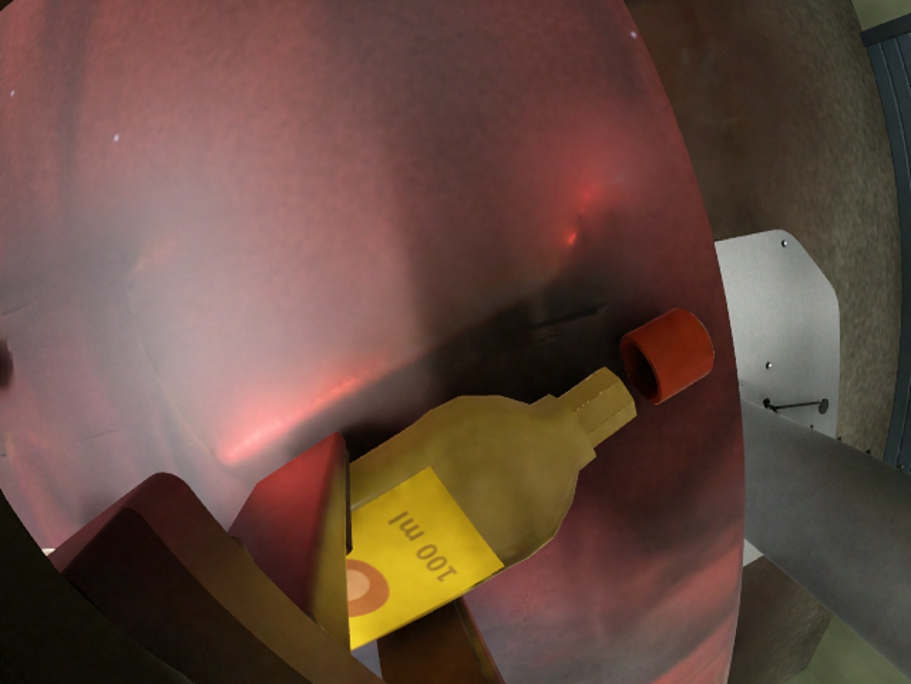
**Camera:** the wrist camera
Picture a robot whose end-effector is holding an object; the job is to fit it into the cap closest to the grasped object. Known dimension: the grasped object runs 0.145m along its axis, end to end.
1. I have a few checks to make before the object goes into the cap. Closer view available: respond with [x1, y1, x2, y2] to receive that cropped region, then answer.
[430, 220, 770, 560]
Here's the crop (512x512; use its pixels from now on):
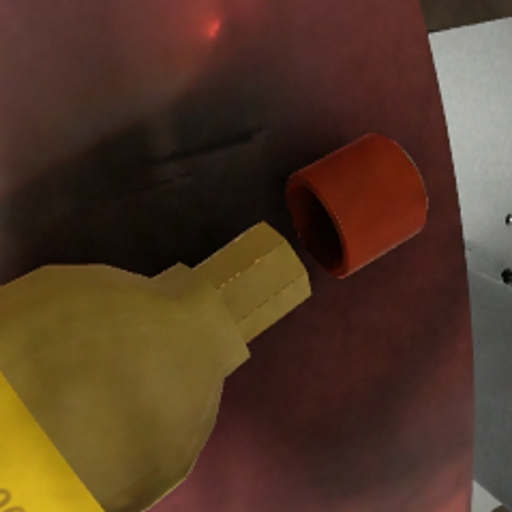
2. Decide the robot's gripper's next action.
Swing the object's rear end 8° up in the image, pivoting on its leading end. Move the object 2.0 mm up in the image and 2.0 mm away from the camera. Then push it straight in.
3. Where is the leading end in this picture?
(282, 259)
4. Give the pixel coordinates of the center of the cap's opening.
(314, 228)
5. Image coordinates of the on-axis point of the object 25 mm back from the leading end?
(161, 345)
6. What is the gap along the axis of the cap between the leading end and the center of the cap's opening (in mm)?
8.7
